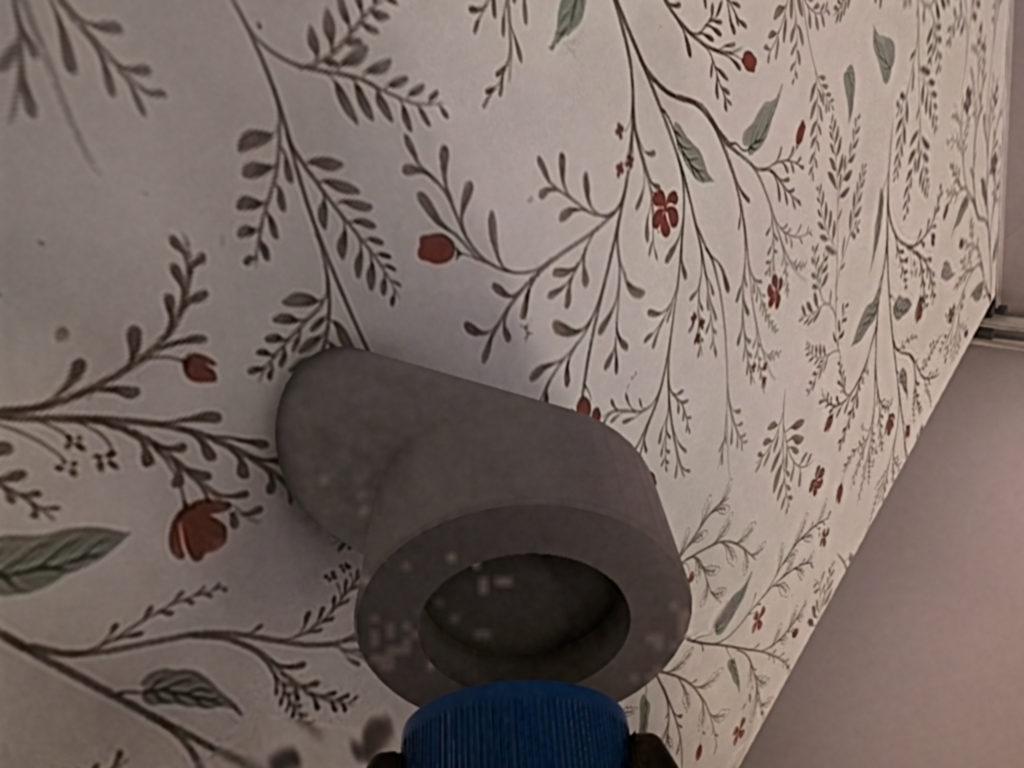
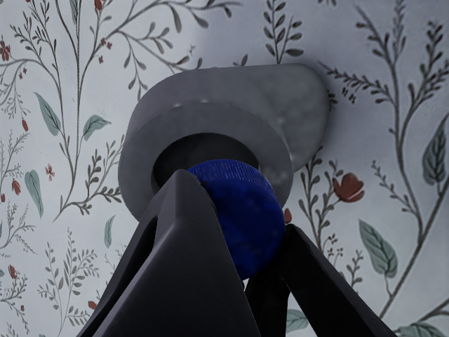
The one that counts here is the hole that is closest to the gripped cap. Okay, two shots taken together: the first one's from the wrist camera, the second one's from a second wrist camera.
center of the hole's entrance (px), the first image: (524, 630)
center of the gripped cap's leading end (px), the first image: (515, 732)
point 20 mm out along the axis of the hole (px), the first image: (535, 761)
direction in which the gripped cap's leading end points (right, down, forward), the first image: [-0.06, -0.66, 0.75]
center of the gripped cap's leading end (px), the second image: (219, 211)
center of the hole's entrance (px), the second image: (206, 181)
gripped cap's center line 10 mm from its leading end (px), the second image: (225, 231)
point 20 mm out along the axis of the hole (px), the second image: (208, 225)
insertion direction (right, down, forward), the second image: [-0.06, -0.53, 0.85]
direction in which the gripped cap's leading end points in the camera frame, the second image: [-0.15, -0.40, 0.90]
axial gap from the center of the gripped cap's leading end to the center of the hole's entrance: 15 mm
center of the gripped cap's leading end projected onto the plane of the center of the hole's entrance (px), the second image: (217, 180)
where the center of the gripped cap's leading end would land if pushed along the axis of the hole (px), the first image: (509, 639)

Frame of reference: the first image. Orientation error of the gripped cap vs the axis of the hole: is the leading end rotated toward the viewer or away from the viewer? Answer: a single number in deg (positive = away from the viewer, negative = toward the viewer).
-10

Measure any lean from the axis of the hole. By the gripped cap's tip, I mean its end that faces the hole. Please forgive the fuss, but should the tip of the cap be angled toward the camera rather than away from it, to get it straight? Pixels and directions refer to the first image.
No

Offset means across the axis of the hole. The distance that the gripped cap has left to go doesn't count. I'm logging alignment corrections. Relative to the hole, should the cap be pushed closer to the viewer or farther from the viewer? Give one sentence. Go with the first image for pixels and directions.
It should be pushed closer to the viewer.

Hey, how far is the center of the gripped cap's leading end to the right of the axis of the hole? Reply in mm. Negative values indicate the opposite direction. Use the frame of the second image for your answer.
+3
